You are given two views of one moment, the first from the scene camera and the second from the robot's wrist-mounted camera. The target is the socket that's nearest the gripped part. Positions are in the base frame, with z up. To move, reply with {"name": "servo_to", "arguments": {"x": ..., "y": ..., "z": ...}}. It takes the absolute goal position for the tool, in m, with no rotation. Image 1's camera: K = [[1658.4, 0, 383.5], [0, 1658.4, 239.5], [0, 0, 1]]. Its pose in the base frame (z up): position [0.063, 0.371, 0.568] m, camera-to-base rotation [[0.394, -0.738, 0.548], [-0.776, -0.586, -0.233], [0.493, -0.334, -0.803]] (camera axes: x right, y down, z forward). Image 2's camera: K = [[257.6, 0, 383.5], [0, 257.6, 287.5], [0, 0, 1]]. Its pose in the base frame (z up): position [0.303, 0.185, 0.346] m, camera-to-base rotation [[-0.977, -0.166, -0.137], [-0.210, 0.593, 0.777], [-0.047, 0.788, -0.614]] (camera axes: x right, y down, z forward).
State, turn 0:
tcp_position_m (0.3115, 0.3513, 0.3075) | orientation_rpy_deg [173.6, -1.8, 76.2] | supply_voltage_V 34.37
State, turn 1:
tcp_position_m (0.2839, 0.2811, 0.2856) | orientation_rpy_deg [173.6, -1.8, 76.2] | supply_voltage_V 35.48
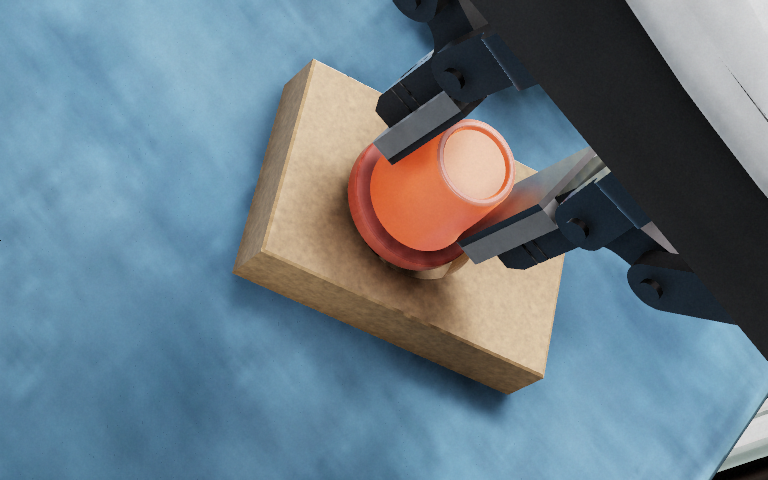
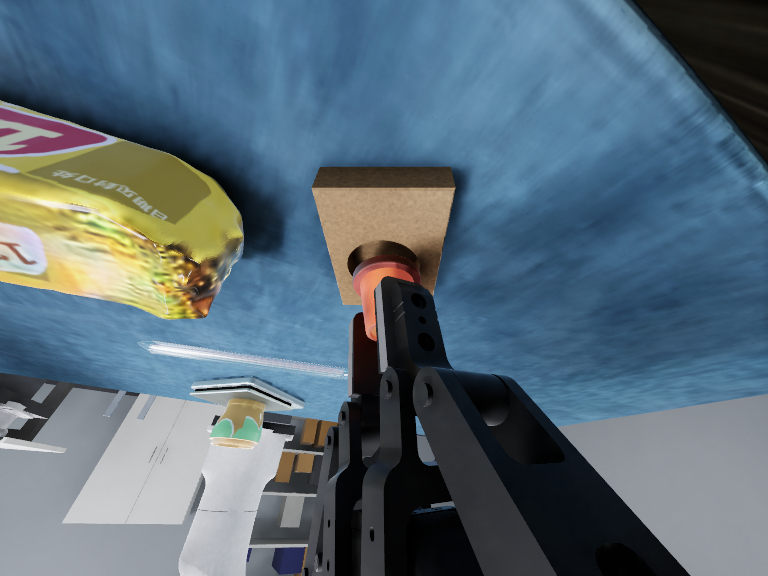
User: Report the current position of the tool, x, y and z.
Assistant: (0.2839, 0.2811, 0.2856)
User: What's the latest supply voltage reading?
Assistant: 35.48 V
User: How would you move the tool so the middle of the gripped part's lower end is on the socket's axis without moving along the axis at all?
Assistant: {"name": "servo_to", "arguments": {"x": 0.2863, "y": 0.2783, "z": 0.2856}}
